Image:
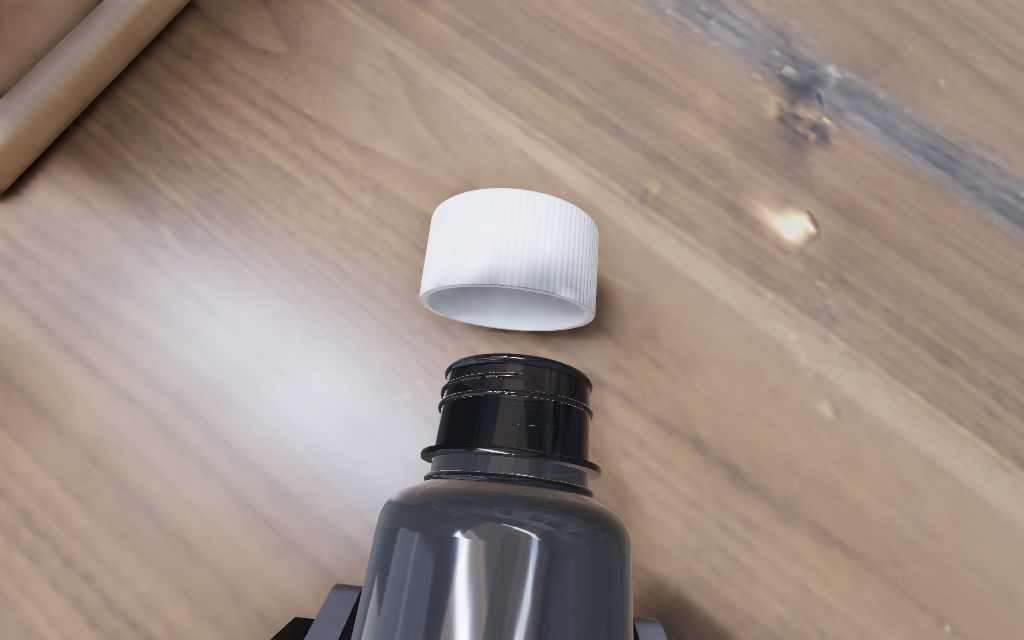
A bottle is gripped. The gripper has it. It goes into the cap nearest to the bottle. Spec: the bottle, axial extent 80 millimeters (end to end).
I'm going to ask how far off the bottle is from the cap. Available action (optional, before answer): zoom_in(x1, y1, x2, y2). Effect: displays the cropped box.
zoom_in(260, 140, 760, 640)
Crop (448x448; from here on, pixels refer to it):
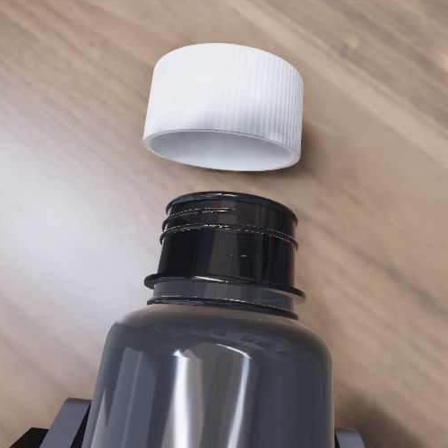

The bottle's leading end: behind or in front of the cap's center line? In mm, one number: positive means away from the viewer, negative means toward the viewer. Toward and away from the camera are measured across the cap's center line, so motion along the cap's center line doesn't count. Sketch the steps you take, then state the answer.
Leading end at (231, 214), cap at (221, 153)
Gap along the axis ≈ 13.3 mm
Pushed straight in, it lands at (236, 163)
Its miss has a component of 7.8 px away from the viewer
Scale that way ≈ 0.96 px/mm
Offset = 7.8 / 0.96 = 8.1 mm
Final answer: 8.1

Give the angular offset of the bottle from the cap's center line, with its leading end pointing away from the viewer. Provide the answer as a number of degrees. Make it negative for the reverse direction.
14

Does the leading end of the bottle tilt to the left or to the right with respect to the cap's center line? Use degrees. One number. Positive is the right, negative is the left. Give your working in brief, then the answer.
Leading end at (231, 214)
30 mm back along its center line: (218, 349)
If it were straight, that would be at (219, 345)
The difference has a component of 1.0 px to the left
At about 4.53 px/mm, that's 1.0 / 4.53 = 0.2 mm
Its rear end leans asin(0.2 / 30) = 0° that way
Final answer: 0

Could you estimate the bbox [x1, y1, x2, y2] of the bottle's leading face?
[166, 188, 298, 234]

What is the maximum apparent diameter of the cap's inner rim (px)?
146 px

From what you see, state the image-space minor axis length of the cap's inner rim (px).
36 px

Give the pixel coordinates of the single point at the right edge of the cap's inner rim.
(293, 160)

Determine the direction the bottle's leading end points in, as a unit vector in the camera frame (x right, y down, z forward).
[0.10, -0.88, 0.46]
